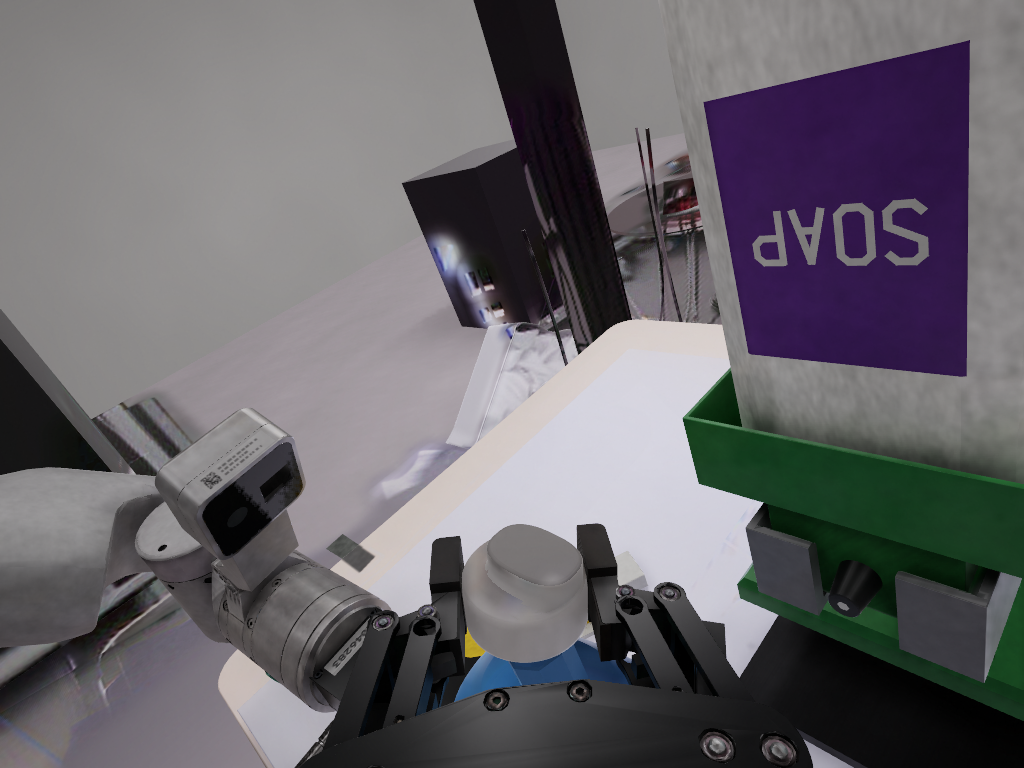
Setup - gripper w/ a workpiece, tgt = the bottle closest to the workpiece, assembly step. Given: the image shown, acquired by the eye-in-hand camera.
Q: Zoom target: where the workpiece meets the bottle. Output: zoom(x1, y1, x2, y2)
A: zoom(420, 520, 630, 730)
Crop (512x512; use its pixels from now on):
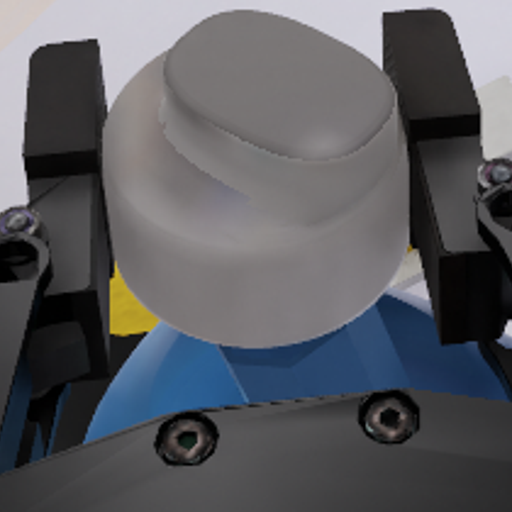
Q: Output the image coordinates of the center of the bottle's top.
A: (280, 294)
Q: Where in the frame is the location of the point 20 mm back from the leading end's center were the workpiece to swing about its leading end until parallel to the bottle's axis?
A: (200, 94)
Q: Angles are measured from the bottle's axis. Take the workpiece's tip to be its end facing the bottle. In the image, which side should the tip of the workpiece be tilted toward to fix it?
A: Right
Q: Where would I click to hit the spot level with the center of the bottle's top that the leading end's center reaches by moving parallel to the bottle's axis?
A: (274, 249)
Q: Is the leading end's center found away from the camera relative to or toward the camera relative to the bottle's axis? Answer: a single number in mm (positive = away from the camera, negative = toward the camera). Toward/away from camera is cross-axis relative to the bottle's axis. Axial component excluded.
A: 6.1
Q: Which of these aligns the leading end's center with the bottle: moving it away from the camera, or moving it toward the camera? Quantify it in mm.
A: toward, 6.1 mm
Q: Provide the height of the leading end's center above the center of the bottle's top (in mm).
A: 5.1 mm
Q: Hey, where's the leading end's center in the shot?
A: (260, 219)
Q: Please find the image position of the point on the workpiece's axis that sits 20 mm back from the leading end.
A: (249, 86)
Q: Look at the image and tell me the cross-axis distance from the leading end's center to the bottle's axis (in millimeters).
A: 6.3 mm
